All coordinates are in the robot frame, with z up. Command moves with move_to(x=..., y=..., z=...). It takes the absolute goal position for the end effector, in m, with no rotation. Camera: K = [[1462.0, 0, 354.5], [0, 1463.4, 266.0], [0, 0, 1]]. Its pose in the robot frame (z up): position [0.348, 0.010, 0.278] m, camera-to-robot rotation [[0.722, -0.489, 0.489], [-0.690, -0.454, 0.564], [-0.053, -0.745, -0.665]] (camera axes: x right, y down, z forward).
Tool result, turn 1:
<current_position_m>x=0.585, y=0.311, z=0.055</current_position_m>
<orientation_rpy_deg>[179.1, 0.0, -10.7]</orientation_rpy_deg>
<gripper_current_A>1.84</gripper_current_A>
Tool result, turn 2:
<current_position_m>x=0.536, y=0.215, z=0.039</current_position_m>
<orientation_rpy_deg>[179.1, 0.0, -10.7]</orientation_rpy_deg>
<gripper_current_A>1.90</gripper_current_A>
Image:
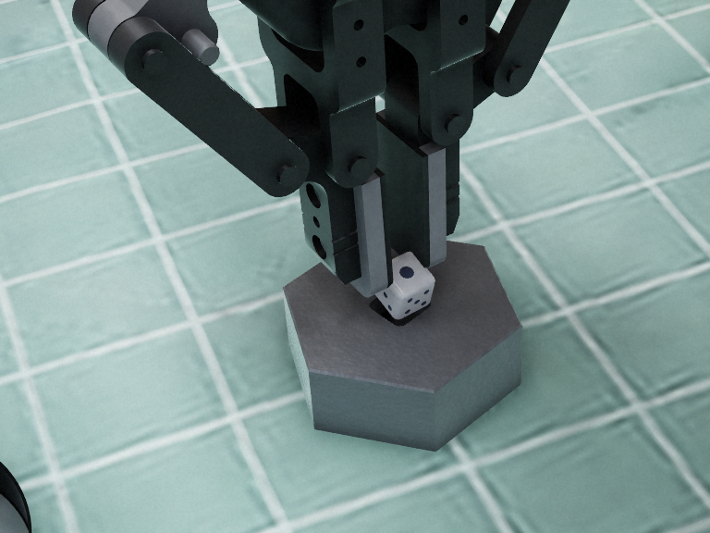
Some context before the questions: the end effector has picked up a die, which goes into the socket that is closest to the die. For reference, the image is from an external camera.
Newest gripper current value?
1.90 A
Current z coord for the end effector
0.039 m
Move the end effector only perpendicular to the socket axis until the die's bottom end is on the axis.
move_to(x=0.536, y=0.215, z=0.039)
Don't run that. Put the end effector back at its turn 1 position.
move_to(x=0.585, y=0.311, z=0.055)
